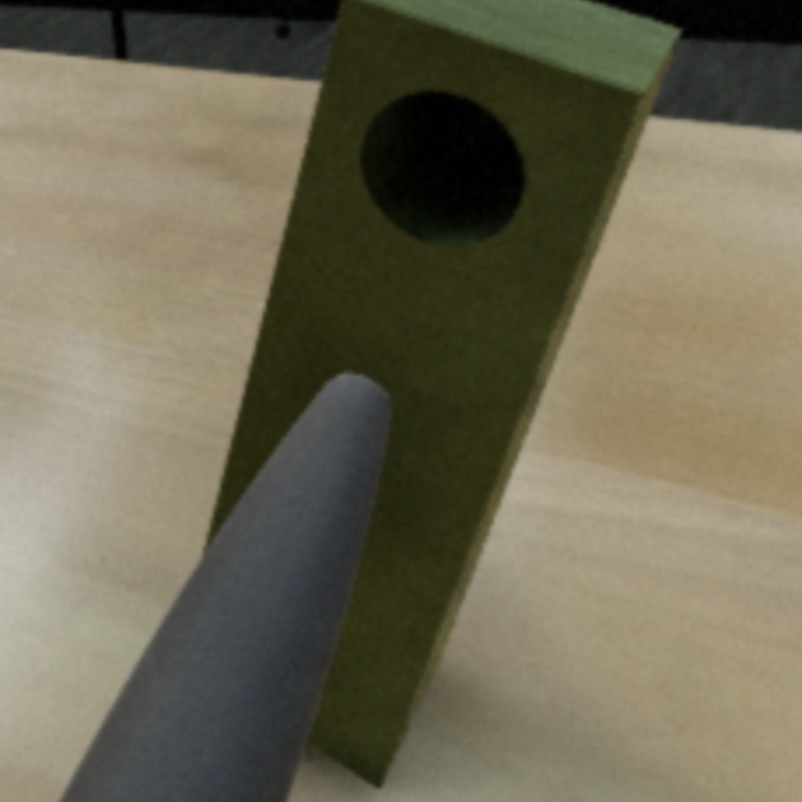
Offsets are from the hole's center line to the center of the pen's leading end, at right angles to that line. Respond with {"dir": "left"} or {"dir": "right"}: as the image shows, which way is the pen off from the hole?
{"dir": "right"}
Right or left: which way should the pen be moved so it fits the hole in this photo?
left
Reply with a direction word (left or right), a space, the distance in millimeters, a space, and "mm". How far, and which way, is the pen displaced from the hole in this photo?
right 2.5 mm
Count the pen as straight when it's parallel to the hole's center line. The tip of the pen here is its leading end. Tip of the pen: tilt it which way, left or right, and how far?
3° to the right
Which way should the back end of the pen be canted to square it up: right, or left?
It should be canted left.
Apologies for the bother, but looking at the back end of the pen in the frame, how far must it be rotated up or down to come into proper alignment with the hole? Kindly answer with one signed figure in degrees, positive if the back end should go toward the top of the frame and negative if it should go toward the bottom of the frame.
+18°
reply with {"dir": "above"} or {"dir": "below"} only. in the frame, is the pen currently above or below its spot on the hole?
{"dir": "below"}
